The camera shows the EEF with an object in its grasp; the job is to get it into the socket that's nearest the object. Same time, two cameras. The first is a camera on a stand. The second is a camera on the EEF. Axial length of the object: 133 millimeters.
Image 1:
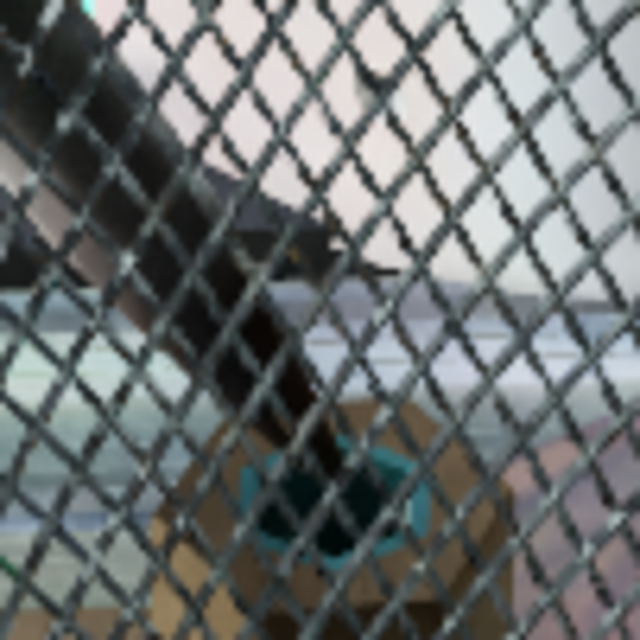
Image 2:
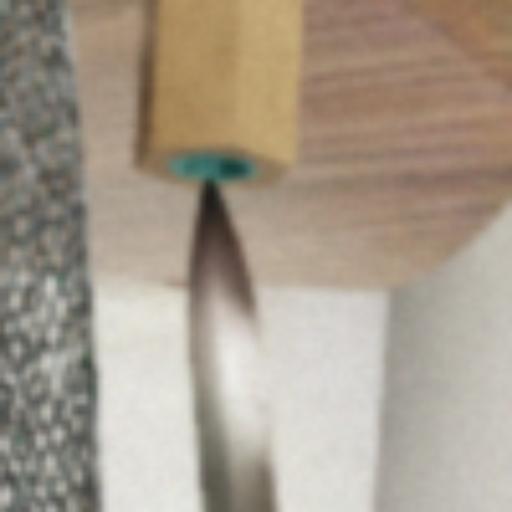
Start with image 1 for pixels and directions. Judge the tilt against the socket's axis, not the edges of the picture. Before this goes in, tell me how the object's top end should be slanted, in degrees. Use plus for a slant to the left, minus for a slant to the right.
-29°
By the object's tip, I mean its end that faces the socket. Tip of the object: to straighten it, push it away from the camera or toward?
Toward
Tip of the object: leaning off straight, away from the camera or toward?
Away
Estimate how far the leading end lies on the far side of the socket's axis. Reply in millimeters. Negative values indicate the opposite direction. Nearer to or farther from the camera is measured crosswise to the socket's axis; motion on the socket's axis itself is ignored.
-0.3
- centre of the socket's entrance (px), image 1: (333, 501)
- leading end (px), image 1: (338, 481)
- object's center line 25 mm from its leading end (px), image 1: (104, 172)
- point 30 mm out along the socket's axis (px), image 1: (331, 55)
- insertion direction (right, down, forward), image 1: [-0.06, 0.80, 0.60]
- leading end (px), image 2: (209, 181)
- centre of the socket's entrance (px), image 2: (213, 168)
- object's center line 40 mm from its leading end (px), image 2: (234, 438)
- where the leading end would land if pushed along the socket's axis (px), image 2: (210, 168)
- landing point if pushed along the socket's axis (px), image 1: (338, 504)
